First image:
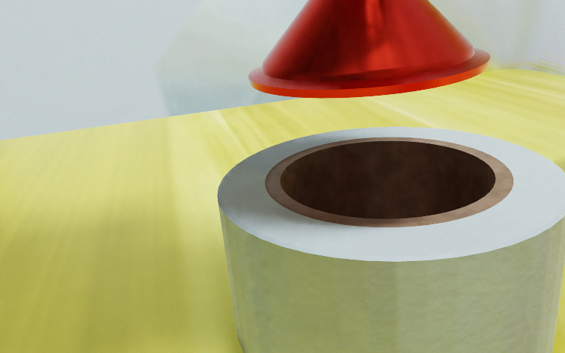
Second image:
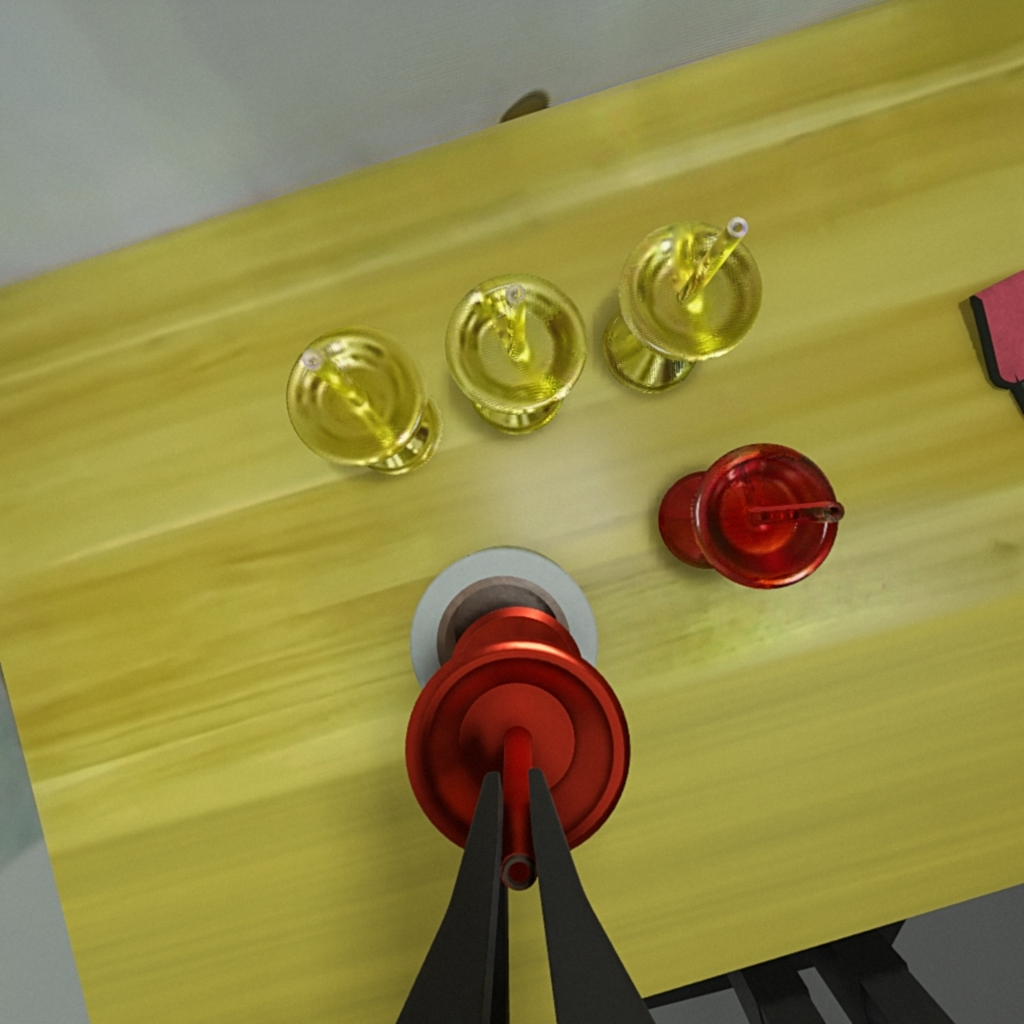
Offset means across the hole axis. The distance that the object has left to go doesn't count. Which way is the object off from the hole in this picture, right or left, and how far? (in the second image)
Right, 7.6 mm
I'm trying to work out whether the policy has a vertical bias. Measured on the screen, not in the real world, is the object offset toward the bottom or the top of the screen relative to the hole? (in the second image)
Bottom
